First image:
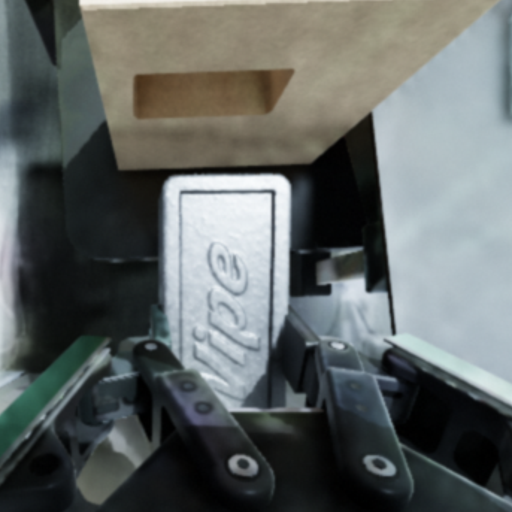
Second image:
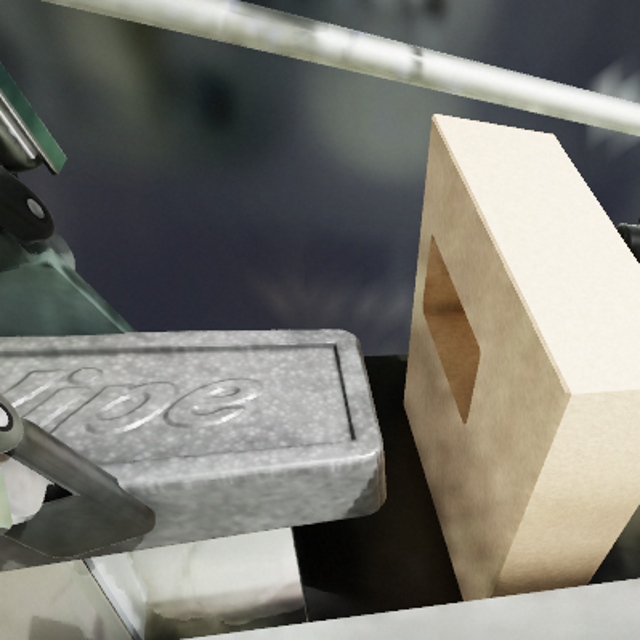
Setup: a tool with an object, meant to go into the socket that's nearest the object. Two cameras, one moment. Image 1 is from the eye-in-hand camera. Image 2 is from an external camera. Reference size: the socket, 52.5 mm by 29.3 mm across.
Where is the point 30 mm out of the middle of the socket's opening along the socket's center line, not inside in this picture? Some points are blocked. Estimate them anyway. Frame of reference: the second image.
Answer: (334, 329)
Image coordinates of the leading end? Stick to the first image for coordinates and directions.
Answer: (219, 180)
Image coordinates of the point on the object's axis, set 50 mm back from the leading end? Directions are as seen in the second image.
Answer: (168, 436)
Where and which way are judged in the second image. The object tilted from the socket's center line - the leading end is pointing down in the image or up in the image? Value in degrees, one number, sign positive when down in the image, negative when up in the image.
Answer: 0
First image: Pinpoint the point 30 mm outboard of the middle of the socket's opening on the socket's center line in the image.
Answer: (209, 183)
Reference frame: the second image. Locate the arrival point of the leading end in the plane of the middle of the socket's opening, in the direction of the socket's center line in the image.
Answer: (444, 413)
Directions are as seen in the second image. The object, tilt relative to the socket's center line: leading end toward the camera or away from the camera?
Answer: toward
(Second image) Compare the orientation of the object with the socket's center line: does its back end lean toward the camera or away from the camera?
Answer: away
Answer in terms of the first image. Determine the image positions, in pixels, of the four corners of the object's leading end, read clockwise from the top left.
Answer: (167, 170), (285, 169), (264, 188), (164, 189)
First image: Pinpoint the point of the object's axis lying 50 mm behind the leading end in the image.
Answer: (219, 299)
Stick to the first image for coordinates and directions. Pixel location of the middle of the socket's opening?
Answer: (207, 96)
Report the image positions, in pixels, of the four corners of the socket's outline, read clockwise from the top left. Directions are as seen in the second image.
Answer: (431, 229), (482, 353), (465, 429), (421, 309)
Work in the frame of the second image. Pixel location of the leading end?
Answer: (375, 419)
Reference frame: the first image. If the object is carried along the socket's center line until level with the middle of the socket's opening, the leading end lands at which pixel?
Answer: (218, 130)
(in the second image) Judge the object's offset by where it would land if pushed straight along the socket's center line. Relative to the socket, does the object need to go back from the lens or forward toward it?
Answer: Forward toward the lens, 13.2 mm.
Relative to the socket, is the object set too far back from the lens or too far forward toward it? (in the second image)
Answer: Too far back from the lens, 13.2 mm.
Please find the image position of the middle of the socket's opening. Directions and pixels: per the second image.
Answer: (447, 328)
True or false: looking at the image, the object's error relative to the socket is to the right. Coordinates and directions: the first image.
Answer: True
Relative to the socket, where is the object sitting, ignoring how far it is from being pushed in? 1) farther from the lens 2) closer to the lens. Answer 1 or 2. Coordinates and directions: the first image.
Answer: 1
